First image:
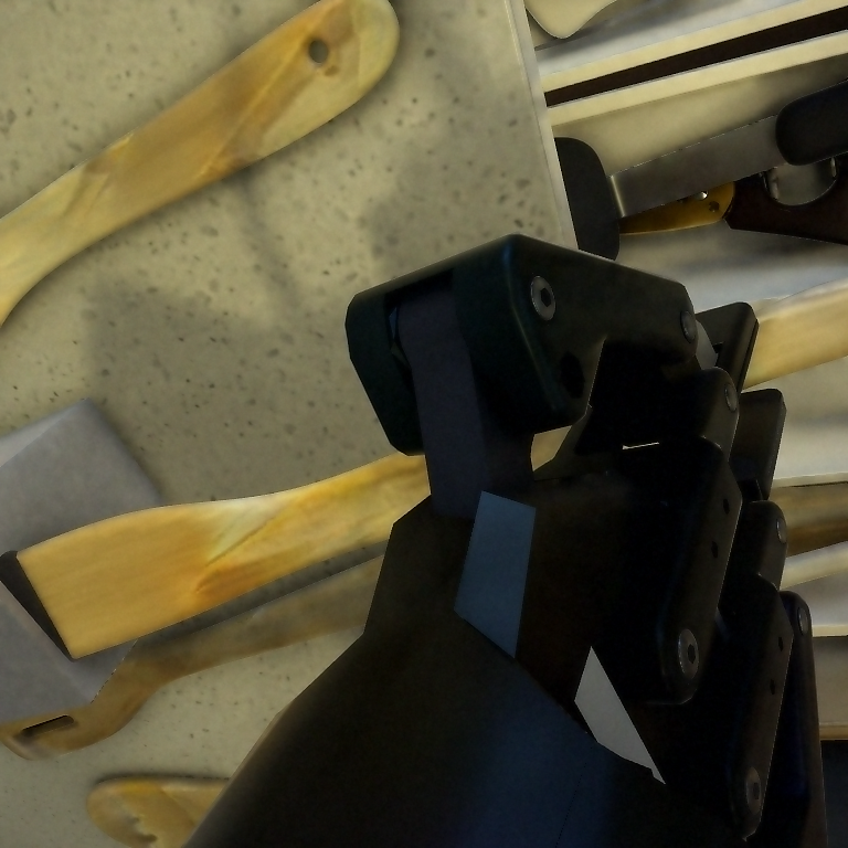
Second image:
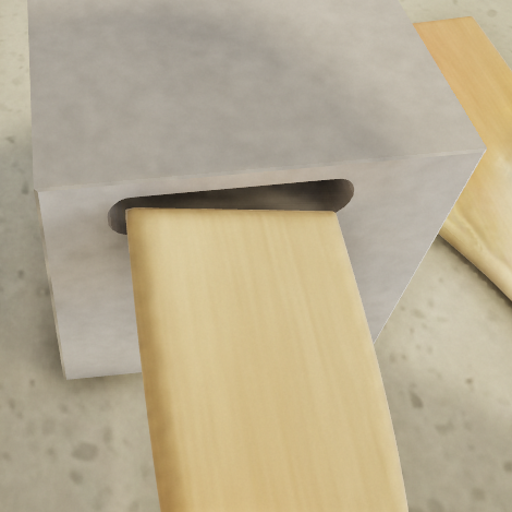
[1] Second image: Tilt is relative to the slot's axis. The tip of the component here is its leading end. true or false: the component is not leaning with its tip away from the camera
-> true

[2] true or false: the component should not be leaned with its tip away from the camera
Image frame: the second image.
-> false

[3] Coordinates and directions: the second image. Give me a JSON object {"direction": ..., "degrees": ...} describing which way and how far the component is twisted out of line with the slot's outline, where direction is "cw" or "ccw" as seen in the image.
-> {"direction": "cw", "degrees": 13}

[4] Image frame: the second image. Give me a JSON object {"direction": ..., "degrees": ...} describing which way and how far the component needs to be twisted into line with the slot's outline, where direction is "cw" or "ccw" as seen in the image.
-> {"direction": "ccw", "degrees": 13}

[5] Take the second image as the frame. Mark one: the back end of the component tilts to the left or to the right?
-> left

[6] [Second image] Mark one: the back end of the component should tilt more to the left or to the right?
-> right

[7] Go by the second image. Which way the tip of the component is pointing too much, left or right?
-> It points too much to the right.
